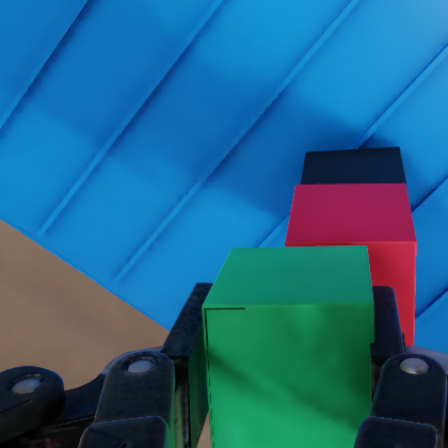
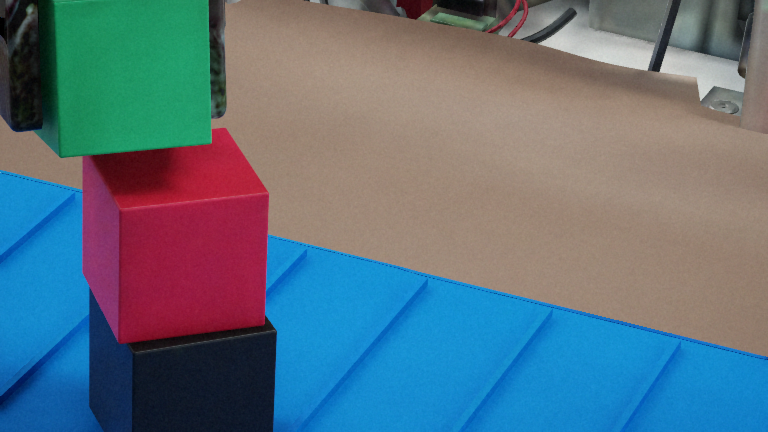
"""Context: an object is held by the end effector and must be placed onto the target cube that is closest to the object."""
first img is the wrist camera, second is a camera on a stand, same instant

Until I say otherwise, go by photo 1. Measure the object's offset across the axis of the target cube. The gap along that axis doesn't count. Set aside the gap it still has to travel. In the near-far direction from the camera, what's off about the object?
It's too near the camera.
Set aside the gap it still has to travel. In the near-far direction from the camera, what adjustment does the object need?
Move it farther from the camera.
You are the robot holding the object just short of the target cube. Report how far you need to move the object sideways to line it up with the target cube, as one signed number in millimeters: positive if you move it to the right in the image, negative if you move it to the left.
+13.3 mm
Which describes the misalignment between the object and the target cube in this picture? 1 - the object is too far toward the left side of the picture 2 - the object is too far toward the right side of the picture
1
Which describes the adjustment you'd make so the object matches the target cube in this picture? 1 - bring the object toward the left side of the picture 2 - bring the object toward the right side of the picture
2
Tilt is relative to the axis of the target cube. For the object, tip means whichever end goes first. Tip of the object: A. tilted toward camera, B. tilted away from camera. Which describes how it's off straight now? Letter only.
B
